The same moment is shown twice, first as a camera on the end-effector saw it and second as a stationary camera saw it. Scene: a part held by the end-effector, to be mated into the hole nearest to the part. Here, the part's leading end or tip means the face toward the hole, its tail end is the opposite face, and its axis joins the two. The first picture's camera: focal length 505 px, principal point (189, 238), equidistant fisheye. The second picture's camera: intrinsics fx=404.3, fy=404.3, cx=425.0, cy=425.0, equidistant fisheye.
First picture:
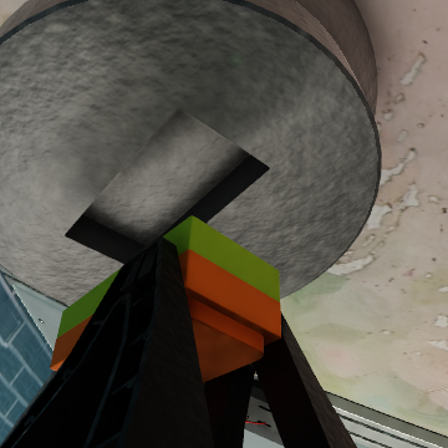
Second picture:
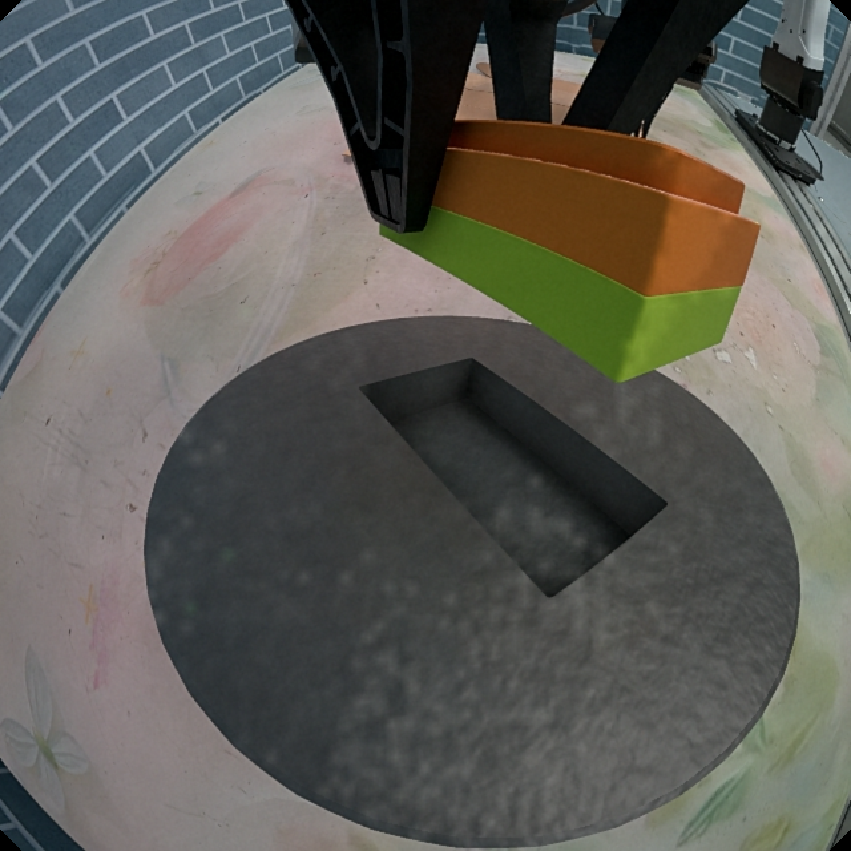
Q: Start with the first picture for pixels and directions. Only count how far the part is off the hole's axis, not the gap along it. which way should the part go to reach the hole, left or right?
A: left
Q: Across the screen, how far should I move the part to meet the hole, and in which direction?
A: 1.8 mm to the left
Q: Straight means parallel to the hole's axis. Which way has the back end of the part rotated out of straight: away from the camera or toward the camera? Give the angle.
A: Away from the camera, 2°
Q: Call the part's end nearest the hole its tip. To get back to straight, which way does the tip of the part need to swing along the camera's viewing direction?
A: Away from the camera
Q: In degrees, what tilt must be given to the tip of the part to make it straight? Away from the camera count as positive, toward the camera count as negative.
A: +2°
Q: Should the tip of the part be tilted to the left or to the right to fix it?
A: The tip should be tilted to the left.
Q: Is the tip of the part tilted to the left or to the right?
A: The tip is tilted to the right.
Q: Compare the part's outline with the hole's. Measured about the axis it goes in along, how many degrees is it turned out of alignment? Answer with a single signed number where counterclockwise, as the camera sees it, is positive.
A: -2 degrees
